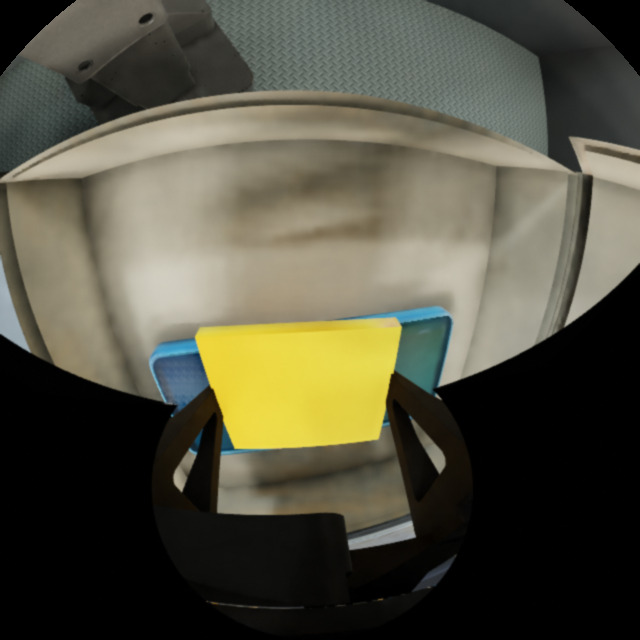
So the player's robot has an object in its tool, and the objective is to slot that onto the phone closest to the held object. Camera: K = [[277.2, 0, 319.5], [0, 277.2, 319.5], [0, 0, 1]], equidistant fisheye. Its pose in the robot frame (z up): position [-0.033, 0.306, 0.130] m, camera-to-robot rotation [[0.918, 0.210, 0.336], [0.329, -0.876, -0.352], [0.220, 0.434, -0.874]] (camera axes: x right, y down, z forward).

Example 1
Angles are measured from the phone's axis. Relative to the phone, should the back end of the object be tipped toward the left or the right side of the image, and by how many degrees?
Toward the right side, 8.4 degrees
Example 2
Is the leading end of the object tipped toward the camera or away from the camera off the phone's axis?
toward
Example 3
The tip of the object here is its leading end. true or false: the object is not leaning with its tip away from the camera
true
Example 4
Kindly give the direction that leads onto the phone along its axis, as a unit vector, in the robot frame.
[0.00, 0.00, -1.00]
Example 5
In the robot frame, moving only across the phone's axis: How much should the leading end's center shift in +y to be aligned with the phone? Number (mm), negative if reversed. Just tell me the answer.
-13.7
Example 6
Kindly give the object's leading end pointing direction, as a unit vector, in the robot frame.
[0.10, 0.11, -0.99]
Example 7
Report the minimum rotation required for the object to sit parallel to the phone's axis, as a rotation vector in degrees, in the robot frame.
[-6, 6, 0]
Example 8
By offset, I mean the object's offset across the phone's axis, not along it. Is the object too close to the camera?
Yes.
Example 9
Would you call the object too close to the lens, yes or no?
Yes
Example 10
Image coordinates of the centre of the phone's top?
(316, 397)
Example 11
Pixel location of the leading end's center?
(302, 390)
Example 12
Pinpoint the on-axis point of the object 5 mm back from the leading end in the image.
(302, 397)
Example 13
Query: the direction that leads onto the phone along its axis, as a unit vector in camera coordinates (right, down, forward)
[-0.22, -0.43, 0.87]
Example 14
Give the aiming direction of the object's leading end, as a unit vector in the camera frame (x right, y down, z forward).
[-0.09, -0.50, 0.86]
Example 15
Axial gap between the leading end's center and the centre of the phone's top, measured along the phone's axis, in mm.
12.5 mm
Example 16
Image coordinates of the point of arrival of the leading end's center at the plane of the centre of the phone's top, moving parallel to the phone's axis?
(298, 375)
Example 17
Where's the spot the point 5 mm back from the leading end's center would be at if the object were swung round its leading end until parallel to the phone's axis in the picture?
(304, 397)
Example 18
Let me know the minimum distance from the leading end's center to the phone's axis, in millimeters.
20.2
